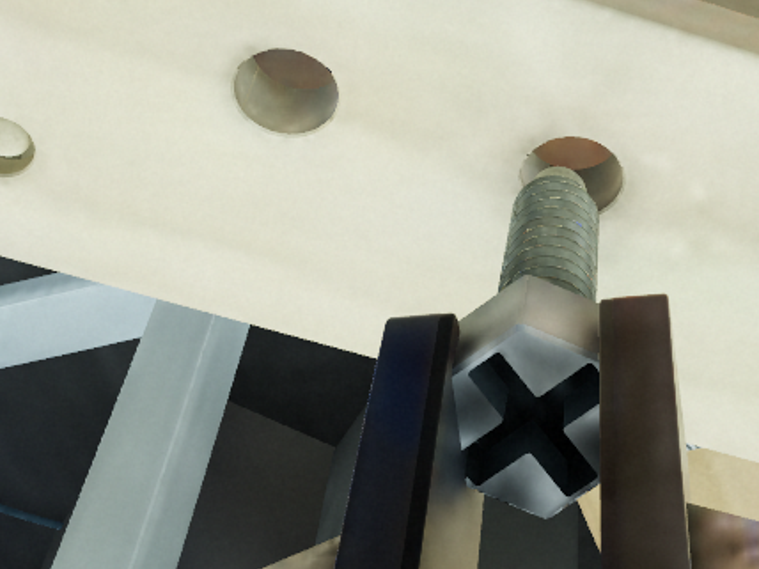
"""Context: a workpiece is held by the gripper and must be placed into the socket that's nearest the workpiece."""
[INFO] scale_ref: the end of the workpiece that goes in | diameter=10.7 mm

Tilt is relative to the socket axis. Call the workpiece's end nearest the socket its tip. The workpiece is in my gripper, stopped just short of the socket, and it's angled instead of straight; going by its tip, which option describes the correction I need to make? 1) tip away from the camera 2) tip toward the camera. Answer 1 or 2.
2

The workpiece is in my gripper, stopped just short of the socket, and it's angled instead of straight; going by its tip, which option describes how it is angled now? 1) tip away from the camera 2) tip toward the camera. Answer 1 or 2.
1

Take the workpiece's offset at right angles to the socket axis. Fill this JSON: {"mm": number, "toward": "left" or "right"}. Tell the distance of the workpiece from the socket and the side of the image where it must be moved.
{"mm": 1.8, "toward": "right"}

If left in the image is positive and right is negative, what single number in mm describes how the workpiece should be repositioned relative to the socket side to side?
-1.8 mm

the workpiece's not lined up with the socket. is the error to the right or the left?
to the left

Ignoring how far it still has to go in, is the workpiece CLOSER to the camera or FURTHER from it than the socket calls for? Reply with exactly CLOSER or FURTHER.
CLOSER

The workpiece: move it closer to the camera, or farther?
Farther

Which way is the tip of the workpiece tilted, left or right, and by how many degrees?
Right, 2 degrees

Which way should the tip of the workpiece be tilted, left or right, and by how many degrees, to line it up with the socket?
Left, 2 degrees

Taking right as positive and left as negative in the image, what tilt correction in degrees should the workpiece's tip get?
-2°
